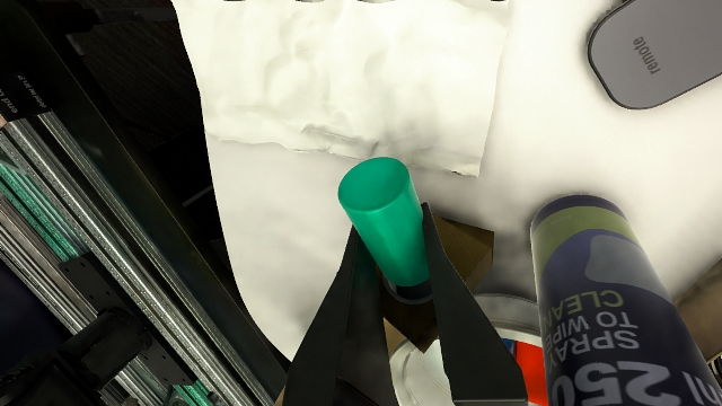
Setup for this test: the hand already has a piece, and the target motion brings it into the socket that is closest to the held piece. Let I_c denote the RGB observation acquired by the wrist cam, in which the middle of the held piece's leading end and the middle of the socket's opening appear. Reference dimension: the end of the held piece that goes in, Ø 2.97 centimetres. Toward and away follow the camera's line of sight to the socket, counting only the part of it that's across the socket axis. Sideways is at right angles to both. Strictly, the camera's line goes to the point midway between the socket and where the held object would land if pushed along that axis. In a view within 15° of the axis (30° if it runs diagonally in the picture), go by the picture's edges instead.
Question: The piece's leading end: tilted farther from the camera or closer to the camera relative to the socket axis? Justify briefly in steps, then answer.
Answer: Leading end at (409, 260)
50 mm back along its center line: (379, 198)
If it were straight, that would be at (382, 210)
The difference has a component of 12.1 px farther from the camera
At about 1.99 px/mm, that's 12.1 / 1.99 = 6.1 mm
Its tail end leans asin(6.1 / 50) = 7° that way, so its leading end points closer to the camera
Final answer: closer
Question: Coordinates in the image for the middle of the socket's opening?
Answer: (413, 272)
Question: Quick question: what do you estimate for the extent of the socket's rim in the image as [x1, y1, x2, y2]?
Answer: [387, 246, 442, 299]
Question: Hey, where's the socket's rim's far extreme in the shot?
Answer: (402, 249)
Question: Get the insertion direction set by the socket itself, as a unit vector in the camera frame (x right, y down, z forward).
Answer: [0.32, 0.53, 0.78]
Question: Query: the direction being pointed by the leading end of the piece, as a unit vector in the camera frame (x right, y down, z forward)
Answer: [0.34, 0.62, 0.70]
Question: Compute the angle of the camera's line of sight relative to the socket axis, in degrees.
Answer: 24
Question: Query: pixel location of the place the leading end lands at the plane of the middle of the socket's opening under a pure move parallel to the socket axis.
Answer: (414, 271)
